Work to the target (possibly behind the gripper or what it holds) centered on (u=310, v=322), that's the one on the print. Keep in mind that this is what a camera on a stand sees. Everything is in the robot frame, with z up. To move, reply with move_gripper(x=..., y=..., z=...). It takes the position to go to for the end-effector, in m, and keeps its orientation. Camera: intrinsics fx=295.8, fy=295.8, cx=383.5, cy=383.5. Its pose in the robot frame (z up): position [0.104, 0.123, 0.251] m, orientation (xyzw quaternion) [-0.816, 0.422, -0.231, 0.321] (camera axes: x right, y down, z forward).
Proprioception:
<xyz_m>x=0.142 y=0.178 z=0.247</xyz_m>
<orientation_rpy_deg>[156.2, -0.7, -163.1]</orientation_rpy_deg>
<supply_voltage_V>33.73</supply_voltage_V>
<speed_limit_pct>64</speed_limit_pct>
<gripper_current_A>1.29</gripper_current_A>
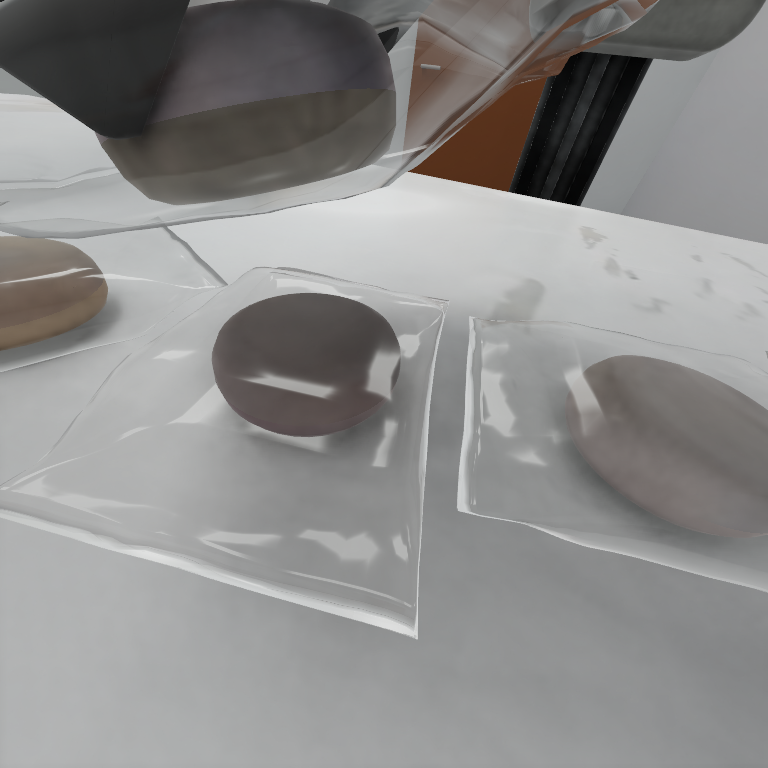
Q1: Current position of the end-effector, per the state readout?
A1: x=0.142 y=0.178 z=0.247
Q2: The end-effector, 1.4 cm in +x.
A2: move_gripper(x=0.156, y=0.178, z=0.247)
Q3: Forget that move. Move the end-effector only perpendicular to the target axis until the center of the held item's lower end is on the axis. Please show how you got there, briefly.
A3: Now at x=0.142 y=0.178 z=0.247
Move by x=-0.001 y=-0.006 z=0.000
x: 0.142 - 0.001 = 0.141
y: 0.178 - 0.006 = 0.172
z: 0.247 + 0.000 = 0.247
Final answer: move_gripper(x=0.141, y=0.172, z=0.247)
